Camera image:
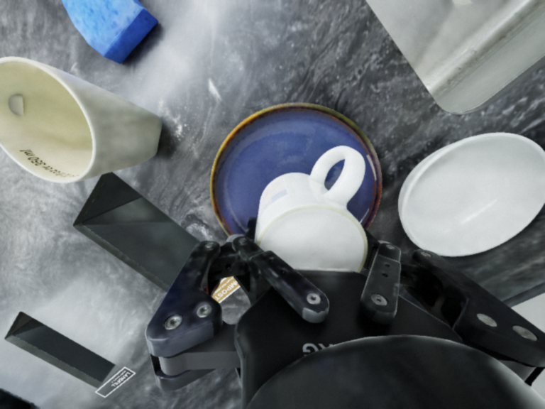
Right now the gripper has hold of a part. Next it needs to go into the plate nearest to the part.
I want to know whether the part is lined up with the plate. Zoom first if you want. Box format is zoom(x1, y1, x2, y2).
zoom(180, 60, 450, 330)
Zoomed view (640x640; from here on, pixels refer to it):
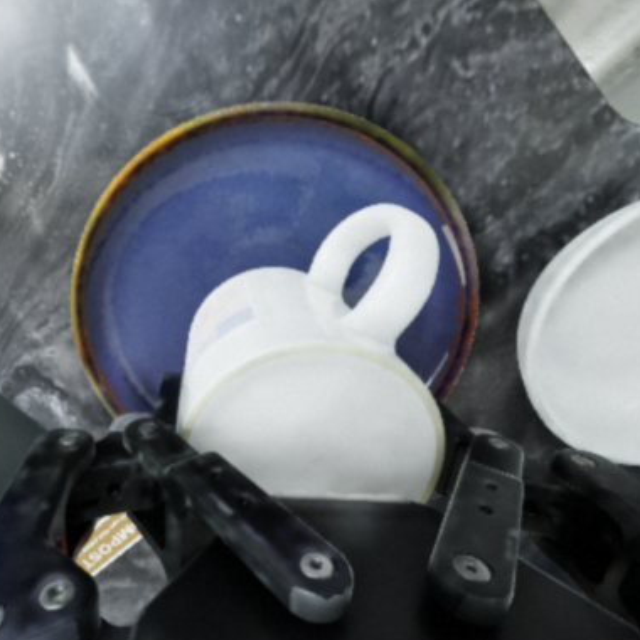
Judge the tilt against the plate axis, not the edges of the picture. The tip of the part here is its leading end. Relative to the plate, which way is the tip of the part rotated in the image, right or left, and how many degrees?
Left, 5 degrees
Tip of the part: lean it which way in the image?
Right
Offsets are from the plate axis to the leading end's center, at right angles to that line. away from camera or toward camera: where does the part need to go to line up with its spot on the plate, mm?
toward camera, 2 mm
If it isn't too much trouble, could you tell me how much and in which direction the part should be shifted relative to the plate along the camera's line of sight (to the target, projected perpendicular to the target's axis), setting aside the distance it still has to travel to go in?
2 mm toward the camera
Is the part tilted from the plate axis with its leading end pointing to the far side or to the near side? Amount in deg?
near side, 1 deg
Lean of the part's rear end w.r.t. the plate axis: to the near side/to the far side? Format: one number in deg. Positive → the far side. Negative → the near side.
1
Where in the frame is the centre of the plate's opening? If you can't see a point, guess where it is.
[266, 328]
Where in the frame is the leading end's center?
[269, 347]
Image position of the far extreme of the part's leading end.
[274, 416]
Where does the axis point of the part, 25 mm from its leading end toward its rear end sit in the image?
[276, 368]
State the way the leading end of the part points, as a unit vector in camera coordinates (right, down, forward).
[-0.02, -0.37, 0.93]
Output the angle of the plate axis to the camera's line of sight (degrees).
19 deg
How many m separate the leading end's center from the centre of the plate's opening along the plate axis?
Can't tell exactly at this size: roughly 0.013 to 0.038 m. A closer look would help.
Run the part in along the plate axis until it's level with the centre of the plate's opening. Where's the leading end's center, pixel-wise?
[268, 330]
